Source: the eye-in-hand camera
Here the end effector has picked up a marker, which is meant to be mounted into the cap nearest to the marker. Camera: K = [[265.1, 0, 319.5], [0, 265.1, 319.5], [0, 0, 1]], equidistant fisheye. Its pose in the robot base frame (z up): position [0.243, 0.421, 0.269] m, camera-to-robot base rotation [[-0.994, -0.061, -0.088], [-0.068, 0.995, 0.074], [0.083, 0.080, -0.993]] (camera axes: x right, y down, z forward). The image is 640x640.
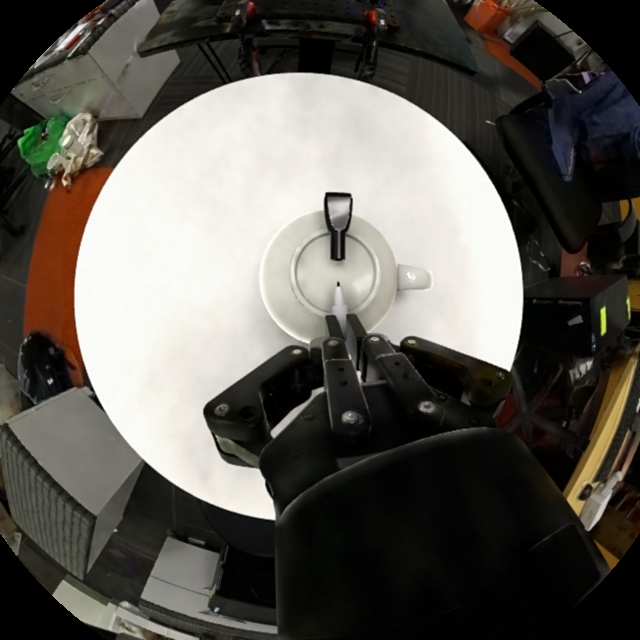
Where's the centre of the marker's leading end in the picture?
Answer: (338, 280)
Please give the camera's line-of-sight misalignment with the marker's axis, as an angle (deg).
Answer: 90
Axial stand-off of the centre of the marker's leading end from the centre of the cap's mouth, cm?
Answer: 1.4 cm
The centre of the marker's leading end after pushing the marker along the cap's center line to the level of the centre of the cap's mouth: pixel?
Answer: (338, 259)
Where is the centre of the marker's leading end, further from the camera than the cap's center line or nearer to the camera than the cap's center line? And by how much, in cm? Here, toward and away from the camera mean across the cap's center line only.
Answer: Can't tell exactly from this view: somewhere between 0.6 cm nearer and 1.4 cm further. I'd look again from closer, or from another side.
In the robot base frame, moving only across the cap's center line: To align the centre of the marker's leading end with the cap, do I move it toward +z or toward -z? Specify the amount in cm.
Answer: Can't tell exactly from this view: somewhere between 0.7 cm -z and 0.7 cm +z. A closer look or another angle would help.
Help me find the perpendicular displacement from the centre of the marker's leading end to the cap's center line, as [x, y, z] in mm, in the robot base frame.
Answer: [-0.2, 0.0, -3.0]
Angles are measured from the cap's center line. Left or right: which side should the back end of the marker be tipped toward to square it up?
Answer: Left
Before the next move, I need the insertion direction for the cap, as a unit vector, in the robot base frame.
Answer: [0.06, -1.00, 0.01]
